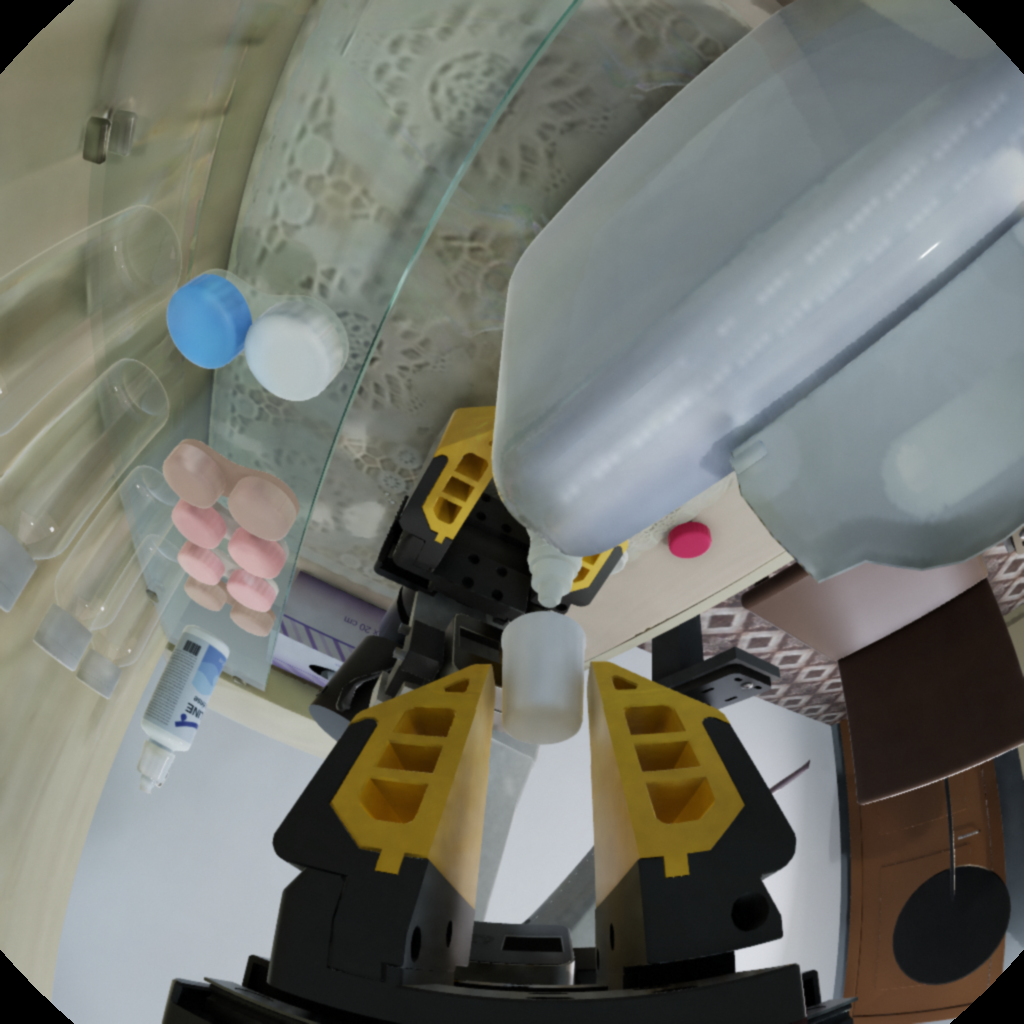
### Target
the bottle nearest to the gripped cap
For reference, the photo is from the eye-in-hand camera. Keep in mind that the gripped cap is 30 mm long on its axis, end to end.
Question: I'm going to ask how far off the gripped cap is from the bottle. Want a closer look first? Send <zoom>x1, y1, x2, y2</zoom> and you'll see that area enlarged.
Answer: <zoom>420, 530, 630, 740</zoom>
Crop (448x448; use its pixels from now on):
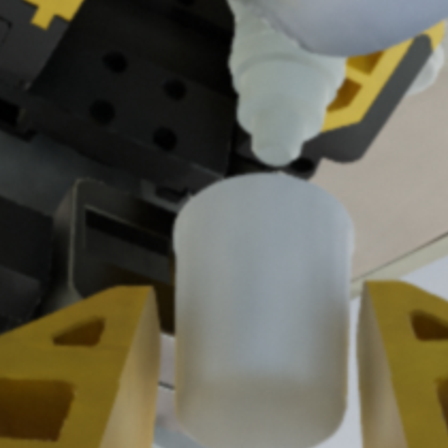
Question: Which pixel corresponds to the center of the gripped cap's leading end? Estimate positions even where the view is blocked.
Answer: x=263, y=235
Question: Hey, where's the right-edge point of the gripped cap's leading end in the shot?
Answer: x=353, y=240
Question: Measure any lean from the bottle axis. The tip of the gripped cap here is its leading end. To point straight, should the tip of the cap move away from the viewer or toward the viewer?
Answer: toward
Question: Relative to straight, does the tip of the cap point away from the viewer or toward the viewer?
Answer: away
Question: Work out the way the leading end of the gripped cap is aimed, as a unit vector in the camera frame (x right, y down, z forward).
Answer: [0.06, -0.52, 0.85]
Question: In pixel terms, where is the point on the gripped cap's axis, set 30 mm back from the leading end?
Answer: x=260, y=419
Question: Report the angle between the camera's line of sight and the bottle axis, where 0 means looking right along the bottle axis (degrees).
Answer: 58.2°
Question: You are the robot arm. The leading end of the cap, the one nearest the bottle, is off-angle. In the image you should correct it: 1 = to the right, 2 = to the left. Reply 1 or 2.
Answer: 1
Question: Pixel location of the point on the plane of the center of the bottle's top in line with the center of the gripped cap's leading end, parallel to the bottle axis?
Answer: x=274, y=158
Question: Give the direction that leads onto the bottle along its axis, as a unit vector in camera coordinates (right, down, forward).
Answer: [0.15, -0.72, 0.67]
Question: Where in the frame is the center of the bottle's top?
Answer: x=274, y=156
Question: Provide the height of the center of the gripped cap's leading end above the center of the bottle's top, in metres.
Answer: 0.0127 m
